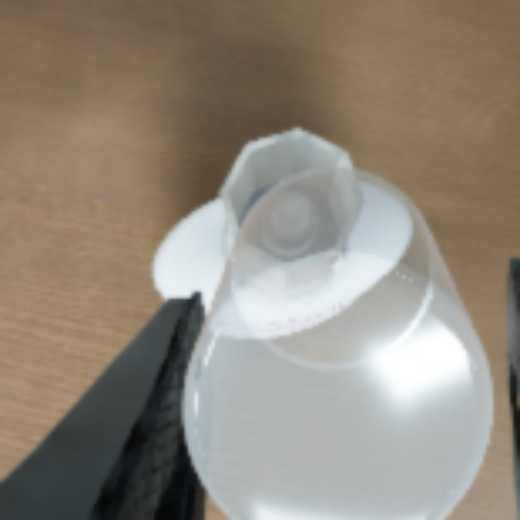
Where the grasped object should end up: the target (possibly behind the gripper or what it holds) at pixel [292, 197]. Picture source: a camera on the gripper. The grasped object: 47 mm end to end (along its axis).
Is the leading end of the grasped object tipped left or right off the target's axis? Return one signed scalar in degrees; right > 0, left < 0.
4
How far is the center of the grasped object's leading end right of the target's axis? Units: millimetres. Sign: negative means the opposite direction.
6.2
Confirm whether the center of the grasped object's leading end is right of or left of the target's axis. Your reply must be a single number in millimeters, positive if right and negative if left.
6.2
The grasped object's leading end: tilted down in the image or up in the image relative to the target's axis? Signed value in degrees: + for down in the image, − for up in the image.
-24
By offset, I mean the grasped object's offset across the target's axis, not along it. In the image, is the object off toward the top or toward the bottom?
Bottom
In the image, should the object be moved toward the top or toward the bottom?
Top
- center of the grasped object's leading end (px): (333,268)
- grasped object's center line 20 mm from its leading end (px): (335,314)
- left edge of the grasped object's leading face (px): (230,265)
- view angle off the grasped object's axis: 16°
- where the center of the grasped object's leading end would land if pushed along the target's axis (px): (326,281)
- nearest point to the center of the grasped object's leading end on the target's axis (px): (296,175)
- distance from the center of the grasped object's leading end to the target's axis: 15.7 mm
